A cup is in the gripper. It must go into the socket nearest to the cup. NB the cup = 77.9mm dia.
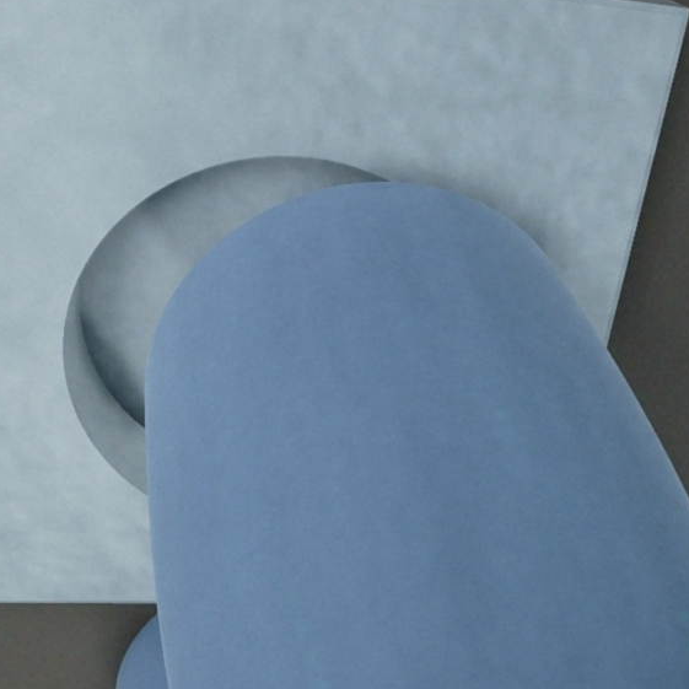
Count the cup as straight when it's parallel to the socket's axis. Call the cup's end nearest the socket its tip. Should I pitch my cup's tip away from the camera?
Yes.
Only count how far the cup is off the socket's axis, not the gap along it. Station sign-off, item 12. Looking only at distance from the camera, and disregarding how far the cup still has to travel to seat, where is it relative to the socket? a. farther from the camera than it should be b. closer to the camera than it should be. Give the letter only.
b
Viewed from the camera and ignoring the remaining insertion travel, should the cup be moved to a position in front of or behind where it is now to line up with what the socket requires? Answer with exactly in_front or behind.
behind
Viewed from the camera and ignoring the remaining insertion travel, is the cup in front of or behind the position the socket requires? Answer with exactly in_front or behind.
in_front
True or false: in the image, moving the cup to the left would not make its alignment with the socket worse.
True
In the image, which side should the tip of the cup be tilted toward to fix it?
Right
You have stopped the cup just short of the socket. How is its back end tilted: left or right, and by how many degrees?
Right, 3°
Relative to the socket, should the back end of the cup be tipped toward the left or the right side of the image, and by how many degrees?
Toward the left side, 3 degrees
